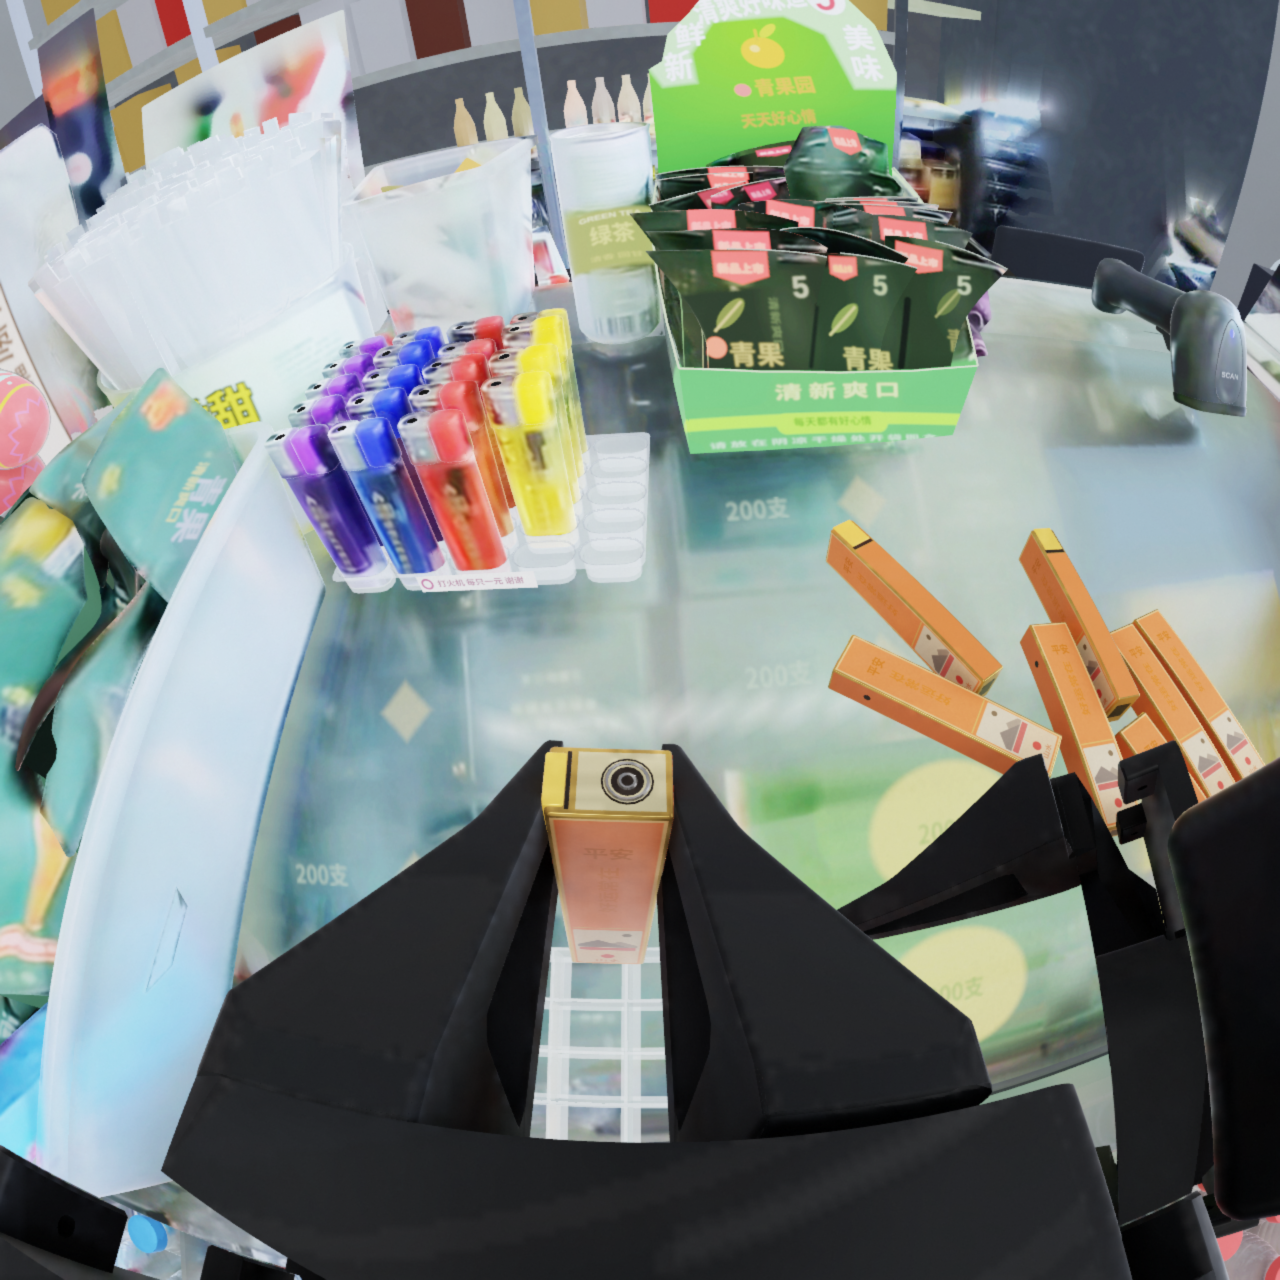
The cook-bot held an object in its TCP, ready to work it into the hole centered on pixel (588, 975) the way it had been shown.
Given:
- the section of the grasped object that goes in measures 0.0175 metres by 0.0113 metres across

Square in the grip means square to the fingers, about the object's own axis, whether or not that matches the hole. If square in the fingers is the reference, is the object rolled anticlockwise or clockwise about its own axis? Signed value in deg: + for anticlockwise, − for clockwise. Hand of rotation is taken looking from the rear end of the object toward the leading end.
1
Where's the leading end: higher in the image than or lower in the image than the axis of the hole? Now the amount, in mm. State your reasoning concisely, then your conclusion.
Leading end at (608, 942), hole at (588, 975)
Gap along the axis ≈ 11.7 mm
Pushed straight in, it lands at (613, 950)
Its miss has a component of 25.0 px toward the top of the picture
Scale that way ≈ 3.67 px/mm
Offset = 25.0 / 3.67 = 6.8 mm
=> Higher, 6.8 mm
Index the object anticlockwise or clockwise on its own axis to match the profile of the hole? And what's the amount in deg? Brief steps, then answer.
Across its leading end, its midline runs from (572, 941) to (644, 943)
Matched to the hole, that would run from (572, 941) to (644, 942)
So it's rolled about 1° clockwise
=> Anticlockwise, 1°
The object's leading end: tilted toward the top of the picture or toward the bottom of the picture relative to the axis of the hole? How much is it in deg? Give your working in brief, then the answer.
Leading end at (608, 942)
50 mm back along its center line: (608, 867)
If it were straight, that would be at (572, 892)
The difference has a component of 26.3 px toward the top of the picture
At about 5.37 px/mm, that's 26.3 / 5.37 = 4.9 mm
Its rear end leans asin(4.9 / 50) = 6° that way, so its leading end points toward the bottom of the picture
=> Down, 6°
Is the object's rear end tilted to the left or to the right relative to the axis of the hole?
Right
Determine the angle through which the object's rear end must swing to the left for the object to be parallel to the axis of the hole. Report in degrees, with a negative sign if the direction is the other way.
7
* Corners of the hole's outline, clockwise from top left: (554, 951), (623, 951), (624, 998), (553, 998)
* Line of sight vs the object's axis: 16°
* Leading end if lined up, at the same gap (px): (581, 969)
